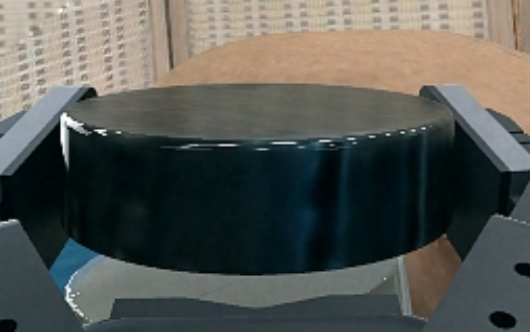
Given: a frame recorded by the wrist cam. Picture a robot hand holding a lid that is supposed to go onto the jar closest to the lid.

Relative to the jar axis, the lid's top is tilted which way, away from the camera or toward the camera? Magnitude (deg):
1° toward

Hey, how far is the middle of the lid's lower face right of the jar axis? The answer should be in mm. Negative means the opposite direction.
4.6

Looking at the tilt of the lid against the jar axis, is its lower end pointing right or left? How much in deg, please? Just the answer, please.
5° left

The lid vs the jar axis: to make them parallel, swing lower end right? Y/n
Yes

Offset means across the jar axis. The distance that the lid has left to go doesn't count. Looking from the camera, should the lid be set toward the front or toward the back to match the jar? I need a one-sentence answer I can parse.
It should be set toward the back.
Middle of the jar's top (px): (237, 258)
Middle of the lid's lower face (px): (259, 206)
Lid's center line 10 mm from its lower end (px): (259, 148)
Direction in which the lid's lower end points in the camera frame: [0.00, 1.00, 0.01]
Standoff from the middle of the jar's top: 9.3 mm
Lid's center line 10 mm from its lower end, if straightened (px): (253, 148)
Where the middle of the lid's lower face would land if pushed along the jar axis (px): (263, 261)
